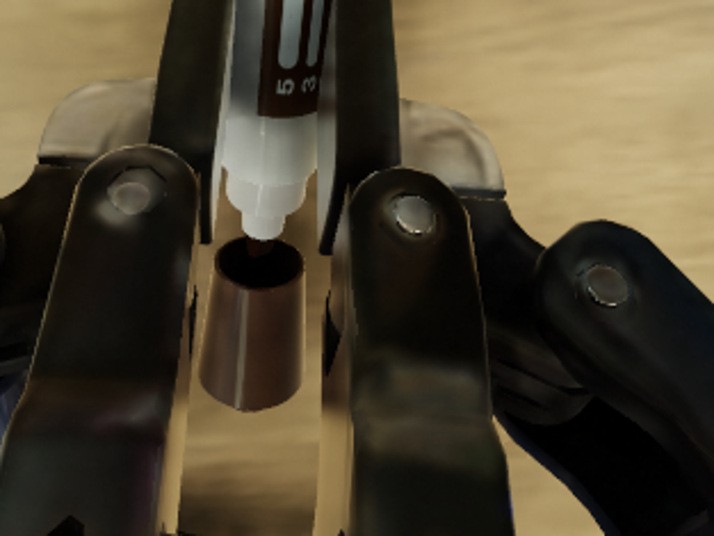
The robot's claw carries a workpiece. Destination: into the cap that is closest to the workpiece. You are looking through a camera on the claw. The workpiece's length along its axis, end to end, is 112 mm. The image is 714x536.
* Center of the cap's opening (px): (259, 261)
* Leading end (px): (261, 256)
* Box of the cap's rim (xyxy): [217, 236, 301, 287]
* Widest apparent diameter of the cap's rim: 84 px
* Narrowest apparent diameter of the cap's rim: 51 px
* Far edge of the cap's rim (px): (261, 236)
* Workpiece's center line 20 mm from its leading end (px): (270, 157)
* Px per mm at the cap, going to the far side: 3.7
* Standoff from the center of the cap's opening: 1 mm
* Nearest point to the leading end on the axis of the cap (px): (260, 254)
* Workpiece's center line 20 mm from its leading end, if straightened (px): (270, 150)
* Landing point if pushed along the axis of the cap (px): (261, 263)
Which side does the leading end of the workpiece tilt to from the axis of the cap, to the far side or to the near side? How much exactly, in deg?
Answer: Far side, 5.7 degrees
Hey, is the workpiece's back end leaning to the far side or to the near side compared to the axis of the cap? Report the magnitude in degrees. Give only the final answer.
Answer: Near side, 5.7 degrees
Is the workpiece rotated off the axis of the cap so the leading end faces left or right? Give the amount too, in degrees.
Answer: Left, 0.4 degrees
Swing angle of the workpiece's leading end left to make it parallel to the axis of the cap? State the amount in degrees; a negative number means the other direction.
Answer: -0.4
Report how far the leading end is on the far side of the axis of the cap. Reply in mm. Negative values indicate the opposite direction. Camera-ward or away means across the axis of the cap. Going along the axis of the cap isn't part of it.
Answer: 0
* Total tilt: 5.7 degrees
